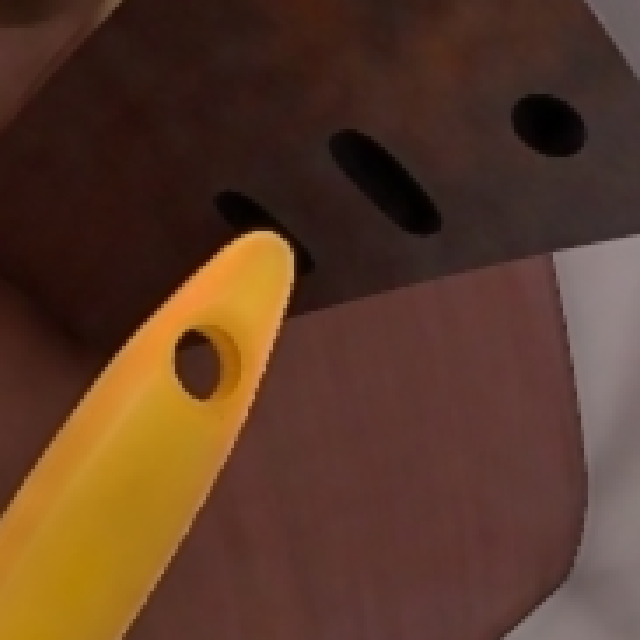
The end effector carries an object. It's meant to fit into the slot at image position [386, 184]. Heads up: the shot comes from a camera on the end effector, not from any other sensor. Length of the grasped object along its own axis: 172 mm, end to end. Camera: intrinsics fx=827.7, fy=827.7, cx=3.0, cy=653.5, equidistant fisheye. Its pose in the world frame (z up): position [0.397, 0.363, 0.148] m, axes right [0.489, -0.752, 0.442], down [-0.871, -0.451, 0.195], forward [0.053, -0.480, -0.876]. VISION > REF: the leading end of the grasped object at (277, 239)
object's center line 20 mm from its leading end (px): (185, 385)
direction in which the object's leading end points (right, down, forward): [0.53, -0.84, -0.05]
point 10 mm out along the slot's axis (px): (360, 241)
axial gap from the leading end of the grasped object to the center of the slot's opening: 16.2 mm
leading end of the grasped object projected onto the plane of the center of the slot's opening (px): (326, 146)
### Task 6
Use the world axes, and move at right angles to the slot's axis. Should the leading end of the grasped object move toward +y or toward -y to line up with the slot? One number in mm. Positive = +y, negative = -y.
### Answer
-7.1
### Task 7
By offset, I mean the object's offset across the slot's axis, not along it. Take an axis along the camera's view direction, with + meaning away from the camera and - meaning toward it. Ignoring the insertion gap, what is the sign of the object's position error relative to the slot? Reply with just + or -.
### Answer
-
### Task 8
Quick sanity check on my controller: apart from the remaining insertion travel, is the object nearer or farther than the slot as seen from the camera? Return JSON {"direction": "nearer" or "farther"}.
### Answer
{"direction": "nearer"}
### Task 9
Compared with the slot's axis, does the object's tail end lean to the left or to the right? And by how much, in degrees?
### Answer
left, 3.7 degrees
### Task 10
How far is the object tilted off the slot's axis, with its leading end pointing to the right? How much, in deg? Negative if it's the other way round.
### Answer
3.7
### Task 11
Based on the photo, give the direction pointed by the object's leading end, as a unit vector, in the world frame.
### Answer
[0.99, 0.00, 0.12]
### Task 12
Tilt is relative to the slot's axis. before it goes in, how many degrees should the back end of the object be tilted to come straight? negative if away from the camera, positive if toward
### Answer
+5.7°
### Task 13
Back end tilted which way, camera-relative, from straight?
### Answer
Away from the camera.
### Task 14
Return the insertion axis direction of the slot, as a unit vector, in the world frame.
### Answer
[1.00, 0.00, 0.00]
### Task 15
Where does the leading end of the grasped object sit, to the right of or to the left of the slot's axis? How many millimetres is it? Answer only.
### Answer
left, 8.0 mm
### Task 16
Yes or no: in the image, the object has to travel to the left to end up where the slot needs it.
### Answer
No
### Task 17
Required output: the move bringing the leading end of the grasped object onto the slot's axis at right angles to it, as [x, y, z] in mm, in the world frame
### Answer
[0.0, -7.1, 3.7]
